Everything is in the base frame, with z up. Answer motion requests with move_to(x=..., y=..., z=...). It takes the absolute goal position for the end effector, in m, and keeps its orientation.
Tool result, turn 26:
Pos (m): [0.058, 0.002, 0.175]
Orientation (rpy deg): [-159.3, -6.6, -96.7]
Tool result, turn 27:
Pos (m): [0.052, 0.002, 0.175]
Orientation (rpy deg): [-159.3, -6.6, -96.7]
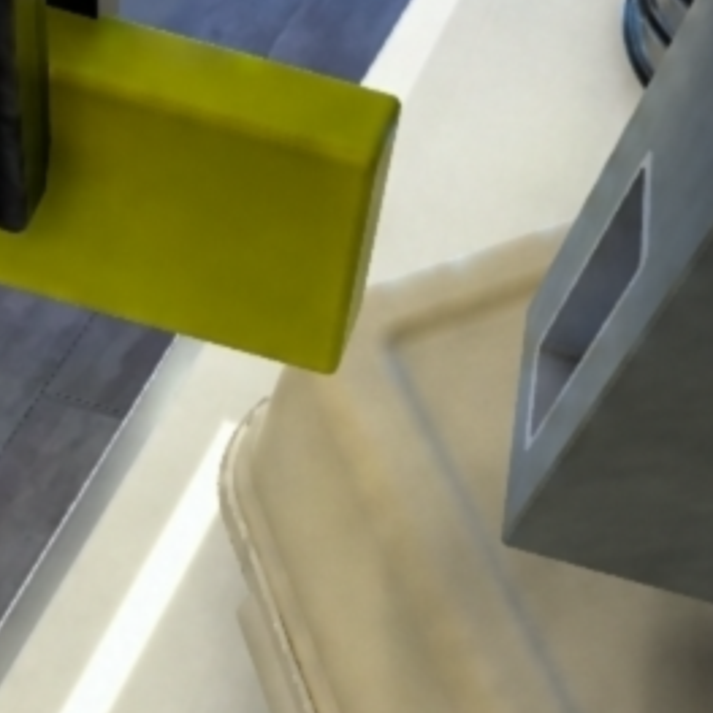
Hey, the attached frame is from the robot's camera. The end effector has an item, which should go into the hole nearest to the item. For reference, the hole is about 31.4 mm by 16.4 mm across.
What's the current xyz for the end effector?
[0.052, 0.002, 0.175]
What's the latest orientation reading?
[-159.3, -6.6, -96.7]
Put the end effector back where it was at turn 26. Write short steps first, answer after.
Now at [0.052, 0.002, 0.175]
Move by [0.006, 0.000, 0.000]
x: 0.052 + 0.006 = 0.058
y: 0.002 + 0.000 = 0.002
z: 0.175 + 0.000 = 0.175
Final answer: move_to(x=0.058, y=0.002, z=0.175)
